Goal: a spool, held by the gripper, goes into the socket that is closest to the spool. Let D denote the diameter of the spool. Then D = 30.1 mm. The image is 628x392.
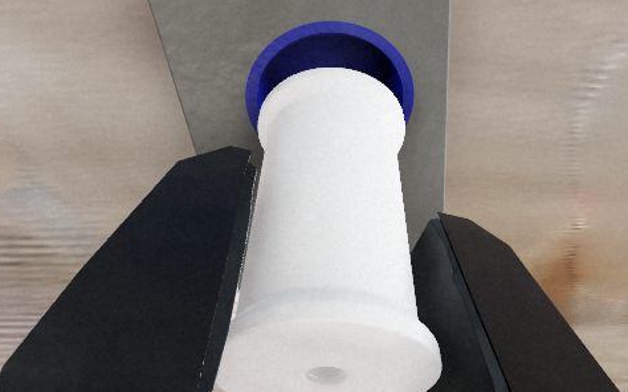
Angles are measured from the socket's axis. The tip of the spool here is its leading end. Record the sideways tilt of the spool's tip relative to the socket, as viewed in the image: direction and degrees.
Right, 3°
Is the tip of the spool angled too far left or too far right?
Too far right
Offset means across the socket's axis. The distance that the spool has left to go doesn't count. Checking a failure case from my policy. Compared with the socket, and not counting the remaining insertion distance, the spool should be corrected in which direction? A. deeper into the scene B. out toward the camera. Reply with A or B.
B
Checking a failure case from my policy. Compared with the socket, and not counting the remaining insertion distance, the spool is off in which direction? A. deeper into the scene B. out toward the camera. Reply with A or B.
A
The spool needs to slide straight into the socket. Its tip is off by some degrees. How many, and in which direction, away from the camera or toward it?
9 degrees, toward the camera.
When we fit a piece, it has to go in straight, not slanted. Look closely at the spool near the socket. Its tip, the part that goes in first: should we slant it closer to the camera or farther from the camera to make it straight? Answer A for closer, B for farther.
B
